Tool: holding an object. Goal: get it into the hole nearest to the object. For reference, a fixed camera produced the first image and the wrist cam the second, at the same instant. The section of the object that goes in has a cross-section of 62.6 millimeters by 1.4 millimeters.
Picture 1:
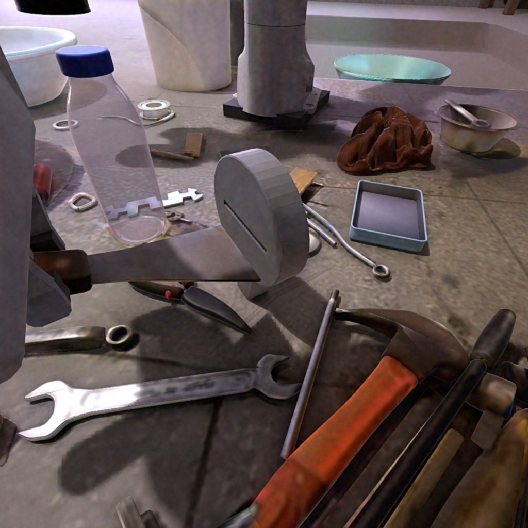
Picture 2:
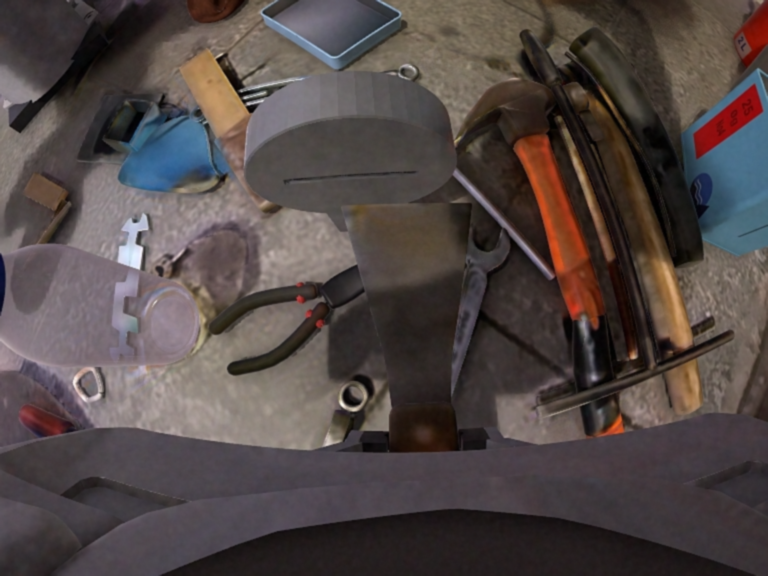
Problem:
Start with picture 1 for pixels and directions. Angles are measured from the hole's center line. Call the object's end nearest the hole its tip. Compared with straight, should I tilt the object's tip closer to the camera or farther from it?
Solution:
Closer to the camera.
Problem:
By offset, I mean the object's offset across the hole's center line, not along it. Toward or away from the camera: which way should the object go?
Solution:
Away from the camera
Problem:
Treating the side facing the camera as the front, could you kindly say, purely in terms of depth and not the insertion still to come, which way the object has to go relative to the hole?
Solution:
Toward the back
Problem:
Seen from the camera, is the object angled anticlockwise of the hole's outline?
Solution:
Yes
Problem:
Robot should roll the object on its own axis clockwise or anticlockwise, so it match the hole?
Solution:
clockwise
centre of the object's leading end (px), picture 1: (239, 250)
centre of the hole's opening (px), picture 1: (243, 225)
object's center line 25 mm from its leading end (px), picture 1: (206, 254)
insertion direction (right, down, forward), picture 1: [0.85, -0.36, 0.39]
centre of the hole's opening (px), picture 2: (350, 176)
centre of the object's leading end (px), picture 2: (407, 203)
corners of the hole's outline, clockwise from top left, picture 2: (282, 179), (418, 171), (417, 176), (285, 184)
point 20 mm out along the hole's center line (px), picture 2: (353, 214)
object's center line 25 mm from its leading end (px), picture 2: (411, 248)
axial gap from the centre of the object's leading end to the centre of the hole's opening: 18 mm
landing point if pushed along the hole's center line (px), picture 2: (403, 170)
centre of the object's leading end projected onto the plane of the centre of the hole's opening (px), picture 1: (261, 242)
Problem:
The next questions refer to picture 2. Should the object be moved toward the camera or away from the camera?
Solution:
away from the camera
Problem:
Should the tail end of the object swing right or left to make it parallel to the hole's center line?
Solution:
right
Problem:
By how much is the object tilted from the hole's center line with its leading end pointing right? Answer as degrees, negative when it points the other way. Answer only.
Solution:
2.0
